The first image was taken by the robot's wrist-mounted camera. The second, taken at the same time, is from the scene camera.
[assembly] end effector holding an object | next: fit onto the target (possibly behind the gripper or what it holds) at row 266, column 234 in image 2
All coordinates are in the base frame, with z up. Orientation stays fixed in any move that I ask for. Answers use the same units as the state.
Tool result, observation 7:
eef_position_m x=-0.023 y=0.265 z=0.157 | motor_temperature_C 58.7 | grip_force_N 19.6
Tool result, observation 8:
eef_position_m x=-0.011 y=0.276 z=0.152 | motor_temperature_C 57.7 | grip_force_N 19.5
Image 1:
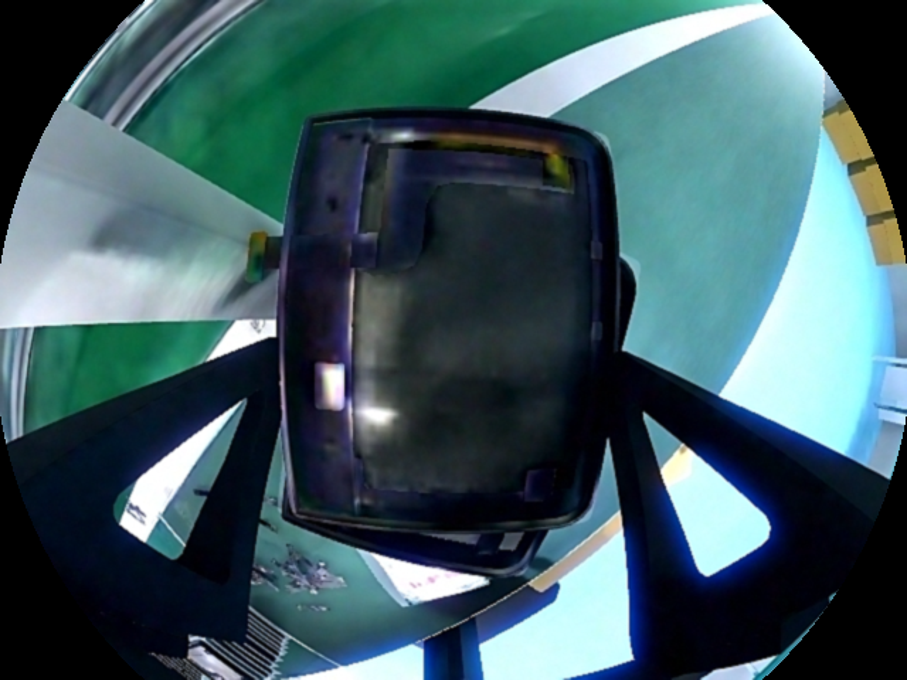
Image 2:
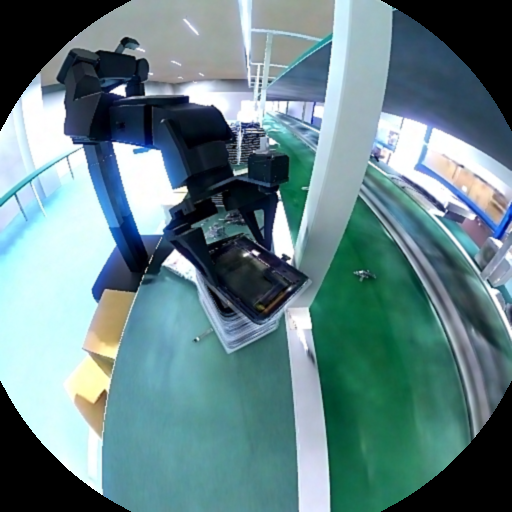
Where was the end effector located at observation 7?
x=-0.023 y=0.265 z=0.157
